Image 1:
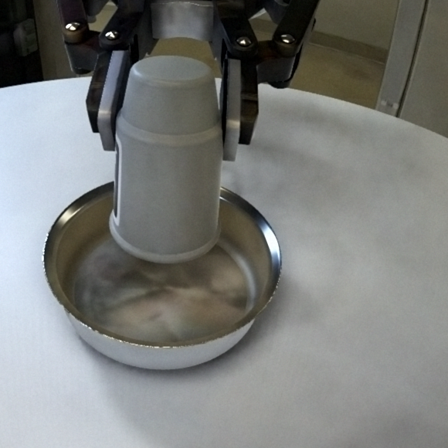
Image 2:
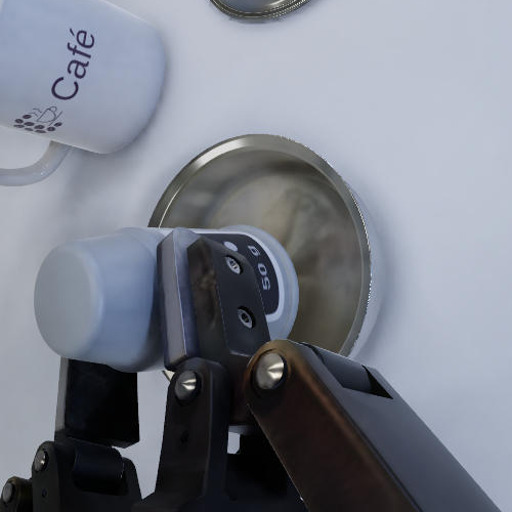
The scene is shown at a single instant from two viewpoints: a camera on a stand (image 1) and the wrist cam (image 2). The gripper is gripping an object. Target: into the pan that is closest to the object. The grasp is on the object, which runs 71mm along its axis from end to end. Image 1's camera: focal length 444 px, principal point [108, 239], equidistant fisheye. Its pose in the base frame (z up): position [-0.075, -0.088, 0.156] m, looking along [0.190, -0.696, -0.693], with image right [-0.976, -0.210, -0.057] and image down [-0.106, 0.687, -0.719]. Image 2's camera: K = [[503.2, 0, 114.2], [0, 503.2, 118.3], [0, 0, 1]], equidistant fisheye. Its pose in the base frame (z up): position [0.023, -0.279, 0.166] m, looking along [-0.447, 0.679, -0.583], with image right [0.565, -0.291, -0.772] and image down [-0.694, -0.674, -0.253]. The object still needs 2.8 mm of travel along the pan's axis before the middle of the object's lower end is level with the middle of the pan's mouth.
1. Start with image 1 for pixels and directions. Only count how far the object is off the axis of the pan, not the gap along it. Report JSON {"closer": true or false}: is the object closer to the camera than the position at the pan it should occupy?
{"closer": false}
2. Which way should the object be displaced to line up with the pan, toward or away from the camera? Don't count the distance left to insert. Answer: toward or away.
toward
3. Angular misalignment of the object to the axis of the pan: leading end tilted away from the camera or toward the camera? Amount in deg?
Toward, 2°
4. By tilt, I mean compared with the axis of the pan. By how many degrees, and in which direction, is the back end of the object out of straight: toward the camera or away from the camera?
2°, away from the camera
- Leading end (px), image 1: [164, 227]
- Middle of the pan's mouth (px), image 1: [163, 245]
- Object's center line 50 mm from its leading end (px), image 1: [170, 119]
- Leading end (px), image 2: [240, 295]
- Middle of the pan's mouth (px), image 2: [235, 275]
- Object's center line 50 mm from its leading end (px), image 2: [124, 299]
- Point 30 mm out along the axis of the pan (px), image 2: [174, 272]
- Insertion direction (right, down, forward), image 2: [0.77, 0.25, 0.58]
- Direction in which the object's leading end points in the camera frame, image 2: [0.77, 0.22, 0.60]
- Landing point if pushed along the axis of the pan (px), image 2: [245, 295]
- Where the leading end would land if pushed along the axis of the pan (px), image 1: [164, 231]
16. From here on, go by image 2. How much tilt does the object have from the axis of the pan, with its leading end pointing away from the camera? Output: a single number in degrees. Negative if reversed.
0
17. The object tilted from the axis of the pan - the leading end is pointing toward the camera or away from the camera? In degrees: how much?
0°
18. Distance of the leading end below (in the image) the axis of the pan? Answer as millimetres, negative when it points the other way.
6.5
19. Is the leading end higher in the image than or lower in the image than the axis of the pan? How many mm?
Lower, 6.5 mm
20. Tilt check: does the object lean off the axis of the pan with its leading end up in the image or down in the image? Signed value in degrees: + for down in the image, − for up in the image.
-2
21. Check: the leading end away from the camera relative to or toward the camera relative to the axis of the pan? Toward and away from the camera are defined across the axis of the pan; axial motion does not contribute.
Toward
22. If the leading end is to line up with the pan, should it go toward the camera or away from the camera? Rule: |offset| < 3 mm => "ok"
Away
